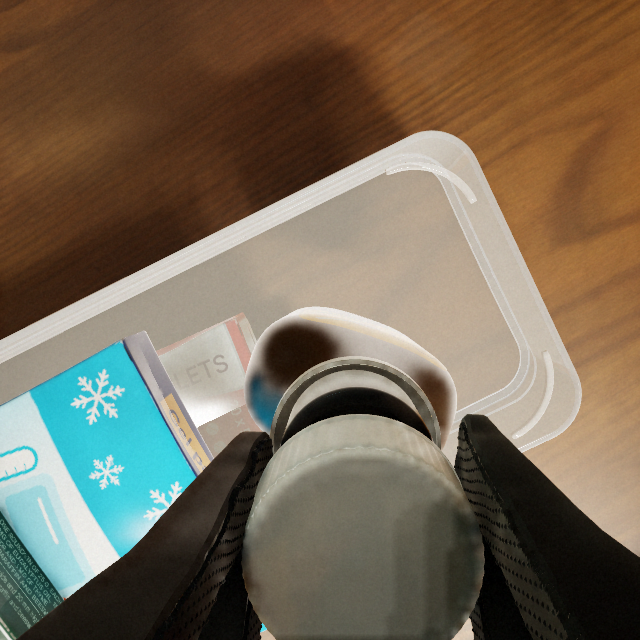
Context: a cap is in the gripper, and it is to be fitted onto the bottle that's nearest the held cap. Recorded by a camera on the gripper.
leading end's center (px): [359, 517]
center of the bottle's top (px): [357, 466]
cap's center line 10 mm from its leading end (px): [361, 551]
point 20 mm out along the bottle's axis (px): [362, 516]
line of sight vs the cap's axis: 24.3 degrees
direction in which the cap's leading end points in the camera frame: [0.03, -0.12, 0.99]
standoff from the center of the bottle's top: 0.7 cm
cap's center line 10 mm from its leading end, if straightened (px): [361, 547]
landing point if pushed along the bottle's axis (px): [357, 499]

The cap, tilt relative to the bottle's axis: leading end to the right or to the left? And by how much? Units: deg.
0.5 degrees right

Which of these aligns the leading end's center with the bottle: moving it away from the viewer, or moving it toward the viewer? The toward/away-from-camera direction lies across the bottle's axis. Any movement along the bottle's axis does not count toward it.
toward

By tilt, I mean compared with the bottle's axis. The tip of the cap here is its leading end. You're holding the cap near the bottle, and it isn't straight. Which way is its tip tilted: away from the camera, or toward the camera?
toward
